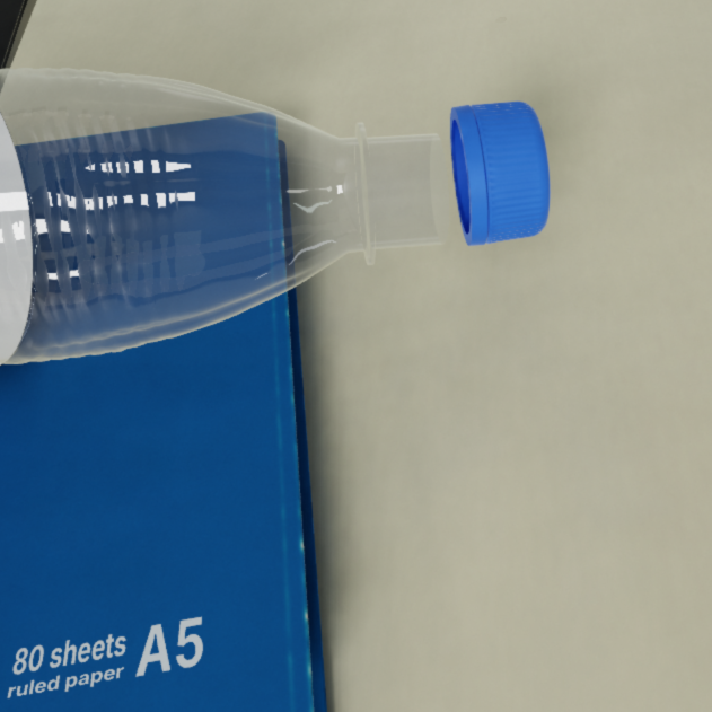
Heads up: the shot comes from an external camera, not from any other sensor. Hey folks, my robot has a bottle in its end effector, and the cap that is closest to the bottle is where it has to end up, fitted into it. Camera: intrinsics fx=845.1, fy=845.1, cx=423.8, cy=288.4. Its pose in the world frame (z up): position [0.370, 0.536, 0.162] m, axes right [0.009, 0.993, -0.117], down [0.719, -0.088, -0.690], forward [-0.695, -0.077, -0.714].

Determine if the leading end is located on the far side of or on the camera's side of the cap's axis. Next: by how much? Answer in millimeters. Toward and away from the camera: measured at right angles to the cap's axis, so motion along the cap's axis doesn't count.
Can't tell exactly from this view: somewhere between 6 mm to the camera's side and 4 mm to the far side. I'd look again from closer, or from another side.

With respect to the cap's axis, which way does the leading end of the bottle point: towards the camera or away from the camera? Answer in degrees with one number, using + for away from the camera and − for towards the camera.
+5

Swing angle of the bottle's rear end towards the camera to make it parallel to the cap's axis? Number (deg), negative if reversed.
-5

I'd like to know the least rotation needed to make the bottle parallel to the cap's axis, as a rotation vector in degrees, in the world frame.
[5, 1, -2]

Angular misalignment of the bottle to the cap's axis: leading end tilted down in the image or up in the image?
Down

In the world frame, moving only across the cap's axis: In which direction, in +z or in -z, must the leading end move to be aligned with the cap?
+z

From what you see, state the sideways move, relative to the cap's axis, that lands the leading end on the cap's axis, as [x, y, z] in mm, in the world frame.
[-0.8, 0.0, 2.0]

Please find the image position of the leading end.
(439, 189)

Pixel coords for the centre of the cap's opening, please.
(460, 177)

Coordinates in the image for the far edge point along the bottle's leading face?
(430, 189)

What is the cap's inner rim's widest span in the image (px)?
116 px

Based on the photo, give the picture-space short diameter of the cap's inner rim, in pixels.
13 px

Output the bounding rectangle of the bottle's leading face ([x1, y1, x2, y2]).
[429, 133, 449, 244]

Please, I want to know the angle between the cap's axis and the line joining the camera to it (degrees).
84°

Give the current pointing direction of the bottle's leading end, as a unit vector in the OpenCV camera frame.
[0.99, -0.09, 0.14]

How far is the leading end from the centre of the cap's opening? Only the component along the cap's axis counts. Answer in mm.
5 mm

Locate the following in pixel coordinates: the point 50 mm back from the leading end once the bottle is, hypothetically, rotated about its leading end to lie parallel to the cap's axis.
(218, 217)

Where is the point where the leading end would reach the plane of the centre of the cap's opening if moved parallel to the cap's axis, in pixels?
(461, 186)
